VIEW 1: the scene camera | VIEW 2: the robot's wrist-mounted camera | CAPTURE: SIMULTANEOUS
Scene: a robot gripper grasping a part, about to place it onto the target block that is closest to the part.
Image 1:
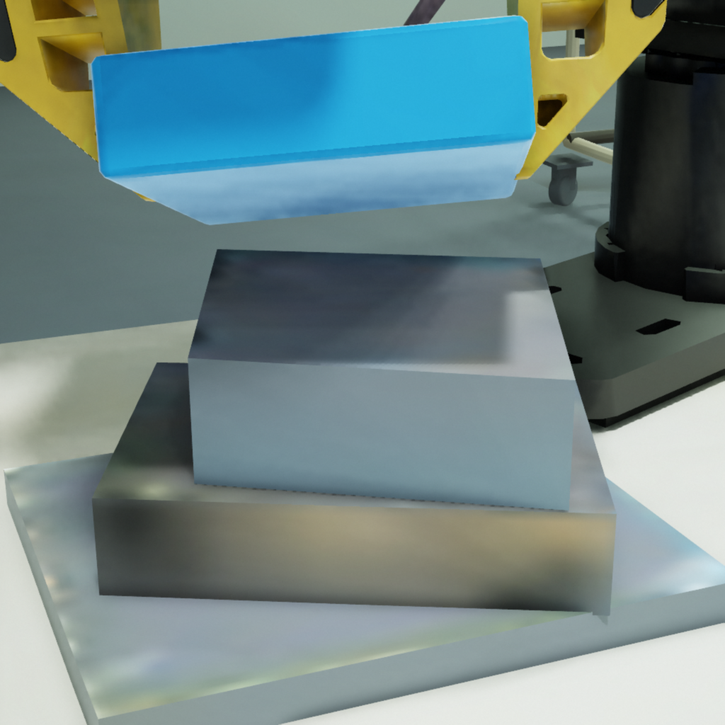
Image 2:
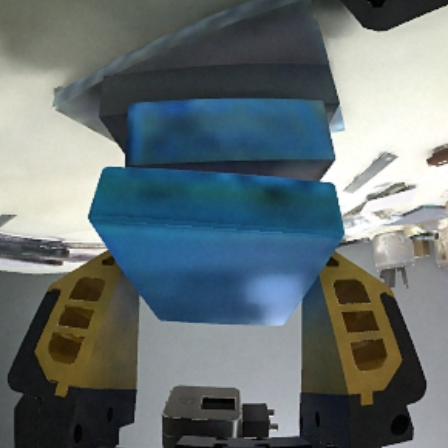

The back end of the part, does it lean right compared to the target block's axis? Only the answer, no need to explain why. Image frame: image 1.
No
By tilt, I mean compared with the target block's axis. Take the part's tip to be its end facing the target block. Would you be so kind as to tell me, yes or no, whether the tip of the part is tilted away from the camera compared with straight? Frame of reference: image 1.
No
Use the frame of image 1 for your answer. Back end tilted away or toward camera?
away
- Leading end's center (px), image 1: (337, 191)
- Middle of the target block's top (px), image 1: (373, 305)
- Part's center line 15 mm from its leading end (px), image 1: (330, 110)
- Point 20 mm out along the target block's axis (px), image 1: (373, 202)
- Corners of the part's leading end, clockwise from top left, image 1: (84, 180), (537, 140), (513, 199), (203, 225)
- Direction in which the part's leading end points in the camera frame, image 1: [0.08, 1.00, 0.02]
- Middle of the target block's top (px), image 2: (233, 194)
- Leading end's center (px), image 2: (220, 248)
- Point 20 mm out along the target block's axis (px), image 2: (236, 242)
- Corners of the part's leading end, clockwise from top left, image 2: (103, 165), (339, 171), (283, 292), (158, 288)
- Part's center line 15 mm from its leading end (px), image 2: (219, 283)
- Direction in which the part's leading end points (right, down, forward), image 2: [0.05, -0.84, 0.54]
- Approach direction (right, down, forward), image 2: [-0.05, -0.97, 0.23]
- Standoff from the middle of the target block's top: 22 mm
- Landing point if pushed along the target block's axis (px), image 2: (217, 196)
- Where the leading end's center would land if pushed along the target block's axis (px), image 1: (338, 305)
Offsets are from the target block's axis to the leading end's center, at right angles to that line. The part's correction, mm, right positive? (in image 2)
7 mm
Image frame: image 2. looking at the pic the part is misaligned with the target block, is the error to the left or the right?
to the left
